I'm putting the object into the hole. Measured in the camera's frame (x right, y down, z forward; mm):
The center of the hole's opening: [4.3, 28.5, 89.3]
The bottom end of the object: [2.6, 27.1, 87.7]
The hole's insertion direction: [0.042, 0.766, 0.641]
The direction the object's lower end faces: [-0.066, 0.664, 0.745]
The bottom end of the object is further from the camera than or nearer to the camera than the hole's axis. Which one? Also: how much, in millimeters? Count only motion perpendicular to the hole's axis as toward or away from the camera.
0 mm
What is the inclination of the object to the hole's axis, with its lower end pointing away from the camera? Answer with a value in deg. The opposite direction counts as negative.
8
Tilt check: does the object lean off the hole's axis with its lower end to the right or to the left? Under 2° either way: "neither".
Left
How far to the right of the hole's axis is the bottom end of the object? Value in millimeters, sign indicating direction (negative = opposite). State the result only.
-2
